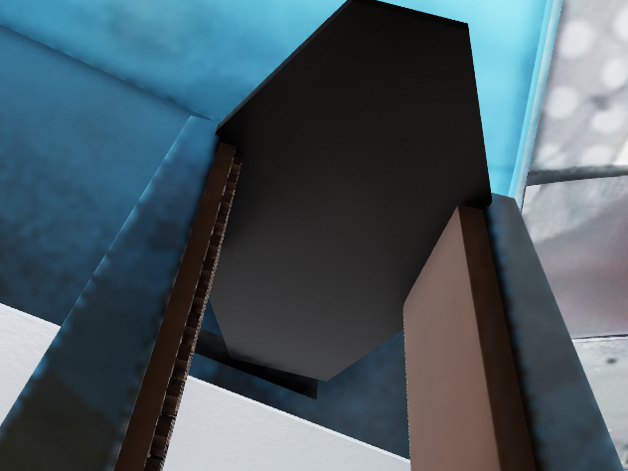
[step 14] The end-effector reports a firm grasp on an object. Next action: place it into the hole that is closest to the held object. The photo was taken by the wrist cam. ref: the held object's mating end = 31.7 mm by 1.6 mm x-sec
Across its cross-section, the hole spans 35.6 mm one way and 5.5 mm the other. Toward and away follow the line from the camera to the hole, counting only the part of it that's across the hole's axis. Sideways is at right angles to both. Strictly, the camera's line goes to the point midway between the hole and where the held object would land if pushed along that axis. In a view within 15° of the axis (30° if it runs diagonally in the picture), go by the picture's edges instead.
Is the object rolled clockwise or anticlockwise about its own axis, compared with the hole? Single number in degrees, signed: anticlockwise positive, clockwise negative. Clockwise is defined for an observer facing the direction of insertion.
0
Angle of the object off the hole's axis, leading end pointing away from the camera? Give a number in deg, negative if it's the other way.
10
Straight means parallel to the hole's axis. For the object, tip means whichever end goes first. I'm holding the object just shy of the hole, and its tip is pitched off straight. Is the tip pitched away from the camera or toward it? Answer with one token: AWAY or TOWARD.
AWAY
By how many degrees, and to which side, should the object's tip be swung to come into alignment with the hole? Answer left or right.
10 degrees, left
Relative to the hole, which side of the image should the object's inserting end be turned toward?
Left
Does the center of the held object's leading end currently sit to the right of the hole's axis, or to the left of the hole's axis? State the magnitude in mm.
9.4 mm right
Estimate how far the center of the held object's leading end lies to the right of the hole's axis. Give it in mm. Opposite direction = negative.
9.4
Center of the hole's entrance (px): (221, 349)
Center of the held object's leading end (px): (279, 365)
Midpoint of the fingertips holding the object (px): (329, 235)
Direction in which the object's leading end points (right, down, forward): [-0.18, 0.68, 0.72]
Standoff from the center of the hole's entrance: 2.9 mm
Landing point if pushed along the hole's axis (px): (271, 375)
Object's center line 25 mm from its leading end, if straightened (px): (354, 264)
